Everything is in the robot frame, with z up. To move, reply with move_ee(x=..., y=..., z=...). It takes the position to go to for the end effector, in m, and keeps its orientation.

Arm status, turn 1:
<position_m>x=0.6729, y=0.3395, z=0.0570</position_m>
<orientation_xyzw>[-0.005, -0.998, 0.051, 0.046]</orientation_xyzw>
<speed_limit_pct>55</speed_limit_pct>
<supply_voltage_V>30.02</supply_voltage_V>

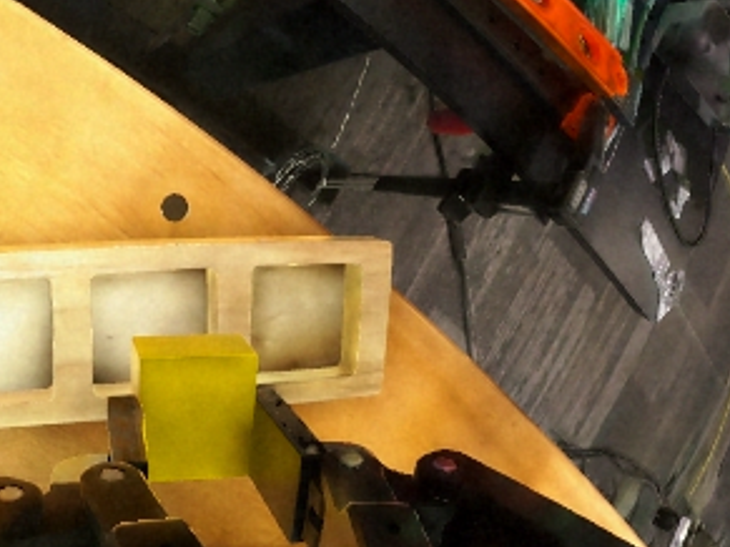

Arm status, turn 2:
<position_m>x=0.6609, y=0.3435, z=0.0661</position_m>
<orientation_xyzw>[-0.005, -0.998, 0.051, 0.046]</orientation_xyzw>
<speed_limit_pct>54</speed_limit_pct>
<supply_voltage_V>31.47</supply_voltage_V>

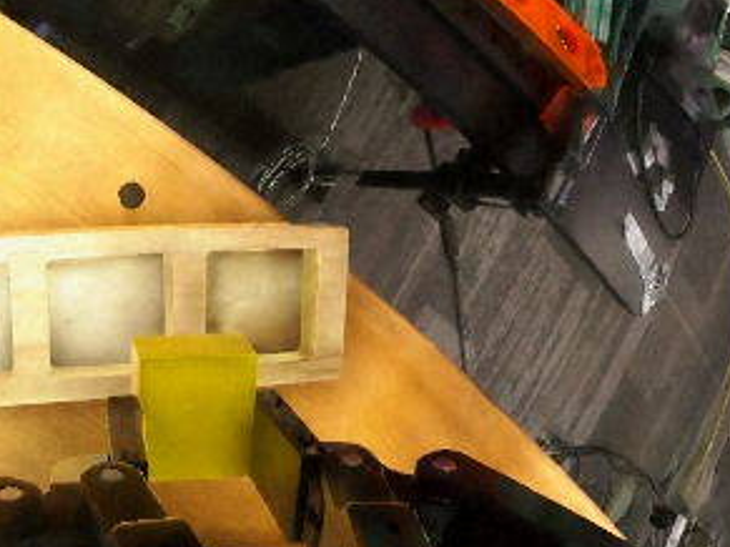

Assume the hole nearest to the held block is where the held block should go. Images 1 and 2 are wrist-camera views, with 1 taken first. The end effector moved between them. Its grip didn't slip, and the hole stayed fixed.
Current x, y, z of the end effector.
x=0.6609, y=0.3435, z=0.0661
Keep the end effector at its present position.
move_ee(x=0.6609, y=0.3435, z=0.0661)
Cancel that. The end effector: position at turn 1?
x=0.6729, y=0.3395, z=0.0570
